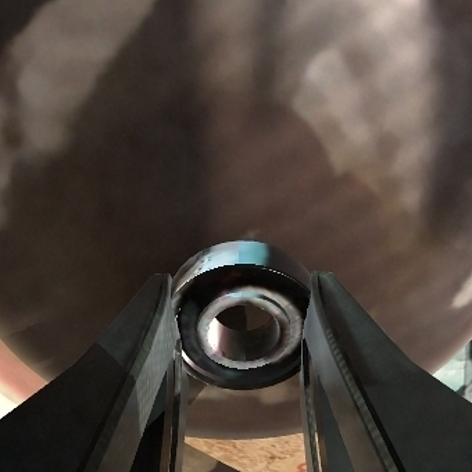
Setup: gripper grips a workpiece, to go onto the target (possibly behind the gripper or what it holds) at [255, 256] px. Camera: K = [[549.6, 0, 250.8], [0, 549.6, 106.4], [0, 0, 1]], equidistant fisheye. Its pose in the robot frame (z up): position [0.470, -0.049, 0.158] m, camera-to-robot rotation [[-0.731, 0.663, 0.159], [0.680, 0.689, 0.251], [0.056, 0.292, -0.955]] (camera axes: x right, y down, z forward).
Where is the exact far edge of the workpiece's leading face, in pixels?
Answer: [249, 361]
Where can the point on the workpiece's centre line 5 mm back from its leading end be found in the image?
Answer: [243, 320]
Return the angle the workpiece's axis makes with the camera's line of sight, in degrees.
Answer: 34°
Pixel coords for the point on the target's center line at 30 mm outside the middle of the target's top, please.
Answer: [266, 349]
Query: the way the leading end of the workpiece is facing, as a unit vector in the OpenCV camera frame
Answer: [-0.03, -0.23, 0.97]
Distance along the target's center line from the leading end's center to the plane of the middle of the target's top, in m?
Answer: 0.0183 m
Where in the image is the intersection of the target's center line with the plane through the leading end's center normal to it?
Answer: [261, 308]
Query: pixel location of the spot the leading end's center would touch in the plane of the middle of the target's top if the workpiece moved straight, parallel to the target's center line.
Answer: [239, 253]
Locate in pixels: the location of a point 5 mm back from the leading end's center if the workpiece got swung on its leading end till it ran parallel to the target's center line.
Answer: [244, 321]
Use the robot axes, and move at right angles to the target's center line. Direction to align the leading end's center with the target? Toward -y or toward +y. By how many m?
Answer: +y, 0.0031 m
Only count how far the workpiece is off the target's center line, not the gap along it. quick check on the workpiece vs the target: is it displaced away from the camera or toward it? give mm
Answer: toward the camera, 1.2 mm
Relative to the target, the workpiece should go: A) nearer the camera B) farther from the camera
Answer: B
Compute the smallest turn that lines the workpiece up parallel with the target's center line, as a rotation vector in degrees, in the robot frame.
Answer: [-3, 1, 0]
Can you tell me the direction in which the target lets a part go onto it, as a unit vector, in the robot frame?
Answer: [0.00, 0.00, -1.00]
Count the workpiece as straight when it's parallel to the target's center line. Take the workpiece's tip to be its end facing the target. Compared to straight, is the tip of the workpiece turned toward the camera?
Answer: No
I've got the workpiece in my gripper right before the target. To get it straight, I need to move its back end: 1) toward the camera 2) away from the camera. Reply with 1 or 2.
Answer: 2
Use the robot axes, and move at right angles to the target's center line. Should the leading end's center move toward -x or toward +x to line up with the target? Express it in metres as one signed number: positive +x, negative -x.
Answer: -0.0020
